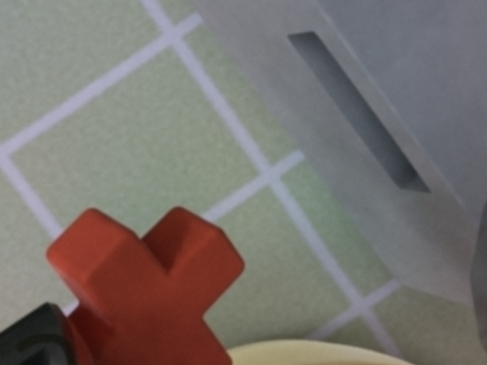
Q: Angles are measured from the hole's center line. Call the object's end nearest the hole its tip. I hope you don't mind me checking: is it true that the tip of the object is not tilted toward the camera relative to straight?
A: Yes
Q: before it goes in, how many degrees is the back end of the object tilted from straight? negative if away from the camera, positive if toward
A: +3°
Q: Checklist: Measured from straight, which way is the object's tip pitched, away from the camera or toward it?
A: The tip is pitched 3° away from the camera.
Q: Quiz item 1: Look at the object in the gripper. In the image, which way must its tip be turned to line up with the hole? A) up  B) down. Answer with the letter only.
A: B
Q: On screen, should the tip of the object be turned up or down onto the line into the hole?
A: down
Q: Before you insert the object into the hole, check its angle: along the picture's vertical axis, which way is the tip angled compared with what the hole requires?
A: Up
